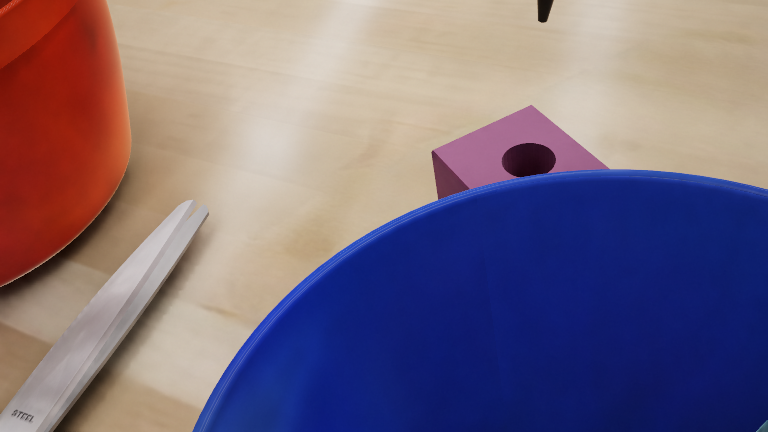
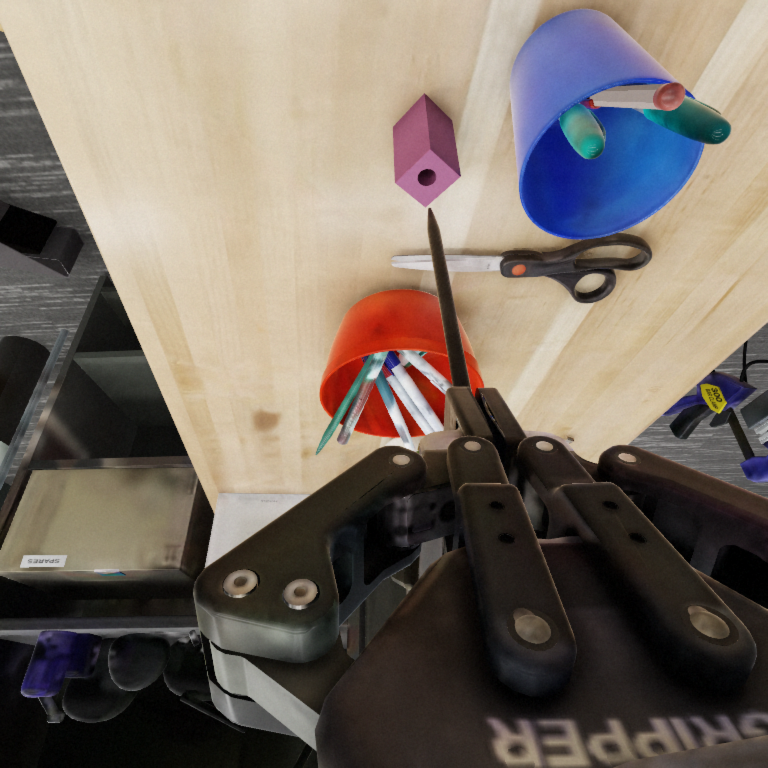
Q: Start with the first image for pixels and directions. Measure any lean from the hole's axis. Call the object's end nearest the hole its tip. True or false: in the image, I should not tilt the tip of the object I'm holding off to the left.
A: True

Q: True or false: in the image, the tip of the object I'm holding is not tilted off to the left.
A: False

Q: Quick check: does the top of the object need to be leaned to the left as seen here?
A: Yes.

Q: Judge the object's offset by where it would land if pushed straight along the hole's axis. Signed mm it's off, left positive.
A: -3.0 mm

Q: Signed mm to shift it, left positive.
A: 3.0 mm

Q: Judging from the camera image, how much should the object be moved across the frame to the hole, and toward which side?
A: 3.0 mm toward the left
